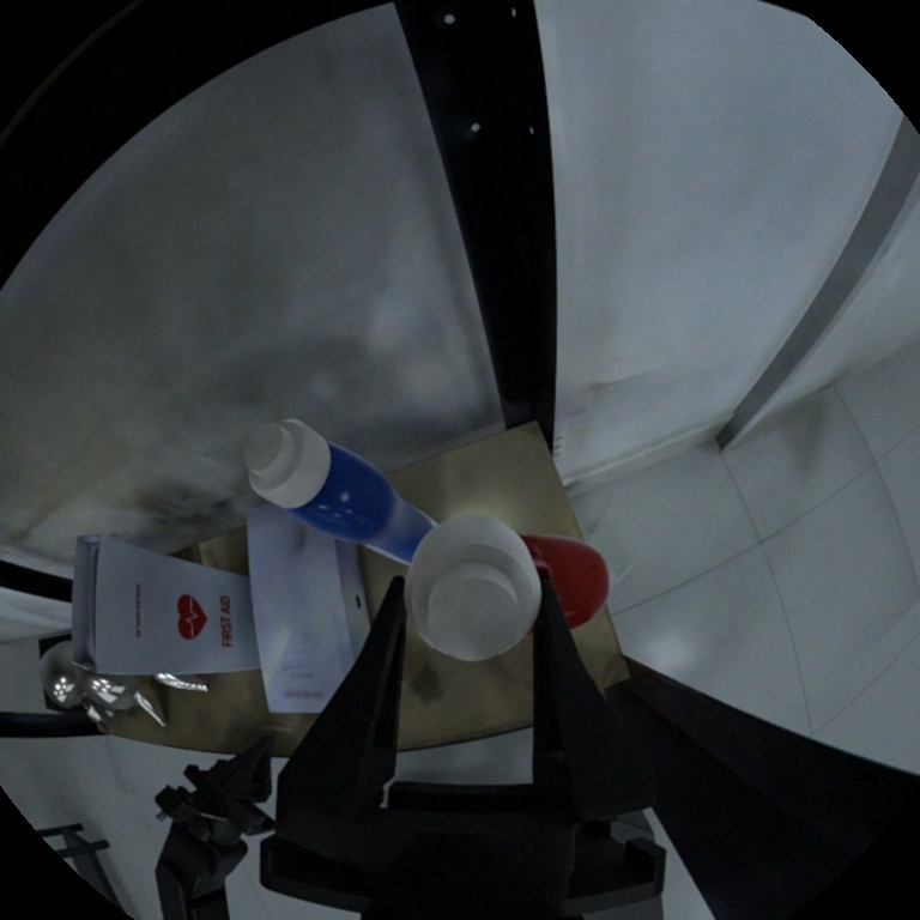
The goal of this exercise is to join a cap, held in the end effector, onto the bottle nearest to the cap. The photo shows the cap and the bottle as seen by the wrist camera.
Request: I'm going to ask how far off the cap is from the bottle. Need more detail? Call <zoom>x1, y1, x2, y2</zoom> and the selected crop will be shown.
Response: <zoom>390, 490, 650, 750</zoom>
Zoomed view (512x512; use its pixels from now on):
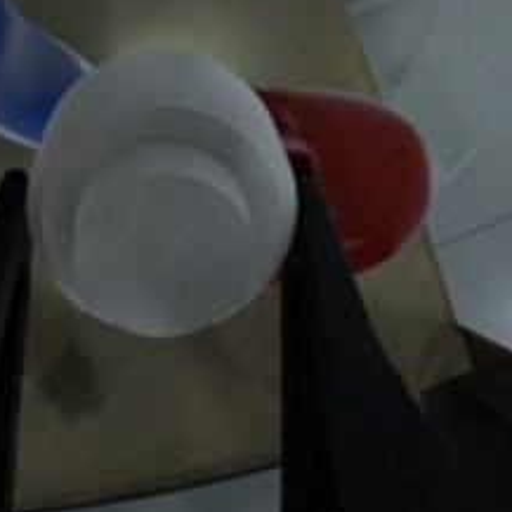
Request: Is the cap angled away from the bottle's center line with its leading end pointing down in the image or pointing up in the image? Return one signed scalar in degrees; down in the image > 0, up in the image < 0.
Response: -26.7
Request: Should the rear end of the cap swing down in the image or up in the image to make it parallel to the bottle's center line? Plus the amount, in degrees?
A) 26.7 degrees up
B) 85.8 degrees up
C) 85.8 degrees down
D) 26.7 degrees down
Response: A
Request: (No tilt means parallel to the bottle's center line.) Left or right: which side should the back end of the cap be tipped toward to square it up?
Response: Left
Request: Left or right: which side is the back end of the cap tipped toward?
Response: Right
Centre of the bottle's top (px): (225, 179)
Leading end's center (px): (160, 173)
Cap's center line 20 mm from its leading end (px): (161, 220)
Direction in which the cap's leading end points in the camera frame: [0.02, -0.08, 1.00]
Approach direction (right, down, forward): [0.20, 0.37, 0.91]
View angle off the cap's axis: 22.2 degrees
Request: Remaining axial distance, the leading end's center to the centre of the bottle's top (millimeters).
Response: Hard to tell when looking along the axis: roughly 13 to 30 mm. A look from the side would help.
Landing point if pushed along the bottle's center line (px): (173, 179)
